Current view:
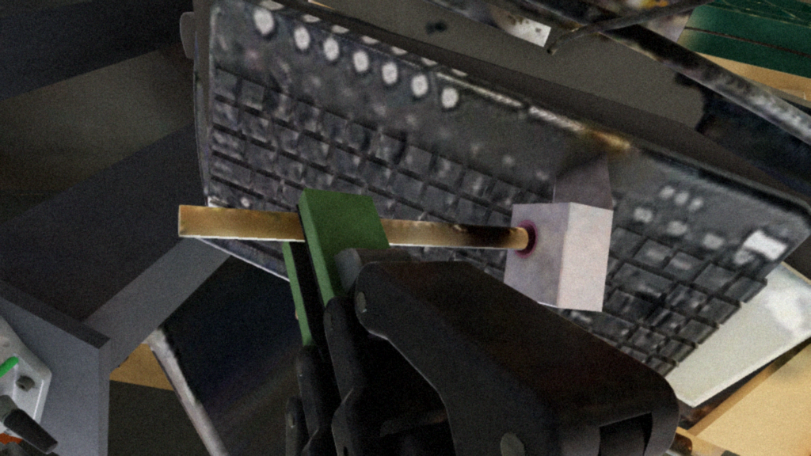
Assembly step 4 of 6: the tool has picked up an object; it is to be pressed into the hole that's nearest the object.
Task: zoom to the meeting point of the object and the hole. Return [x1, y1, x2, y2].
[460, 170, 590, 300]
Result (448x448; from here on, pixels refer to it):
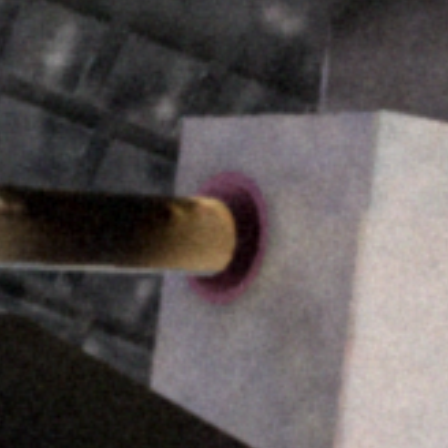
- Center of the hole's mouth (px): (223, 237)
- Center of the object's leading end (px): (210, 236)
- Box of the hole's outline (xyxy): [187, 182, 261, 293]
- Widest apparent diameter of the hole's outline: 111 px
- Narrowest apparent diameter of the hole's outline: 71 px
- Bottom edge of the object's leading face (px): (206, 275)
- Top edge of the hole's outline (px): (232, 181)
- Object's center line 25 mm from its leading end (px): (34, 228)
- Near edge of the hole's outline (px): (259, 243)
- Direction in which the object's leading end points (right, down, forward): [0.87, 0.05, 0.48]
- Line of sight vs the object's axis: 48 degrees
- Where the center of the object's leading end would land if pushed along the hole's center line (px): (238, 241)
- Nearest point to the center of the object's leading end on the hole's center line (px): (195, 232)

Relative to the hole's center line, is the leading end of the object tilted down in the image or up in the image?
Up

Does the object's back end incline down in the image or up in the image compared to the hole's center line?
Down

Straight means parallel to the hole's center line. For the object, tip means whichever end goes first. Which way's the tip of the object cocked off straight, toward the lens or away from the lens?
Away

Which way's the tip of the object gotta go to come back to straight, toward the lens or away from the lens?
Toward

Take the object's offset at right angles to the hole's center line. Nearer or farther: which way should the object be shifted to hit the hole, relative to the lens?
Farther

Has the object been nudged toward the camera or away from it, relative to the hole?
Toward it
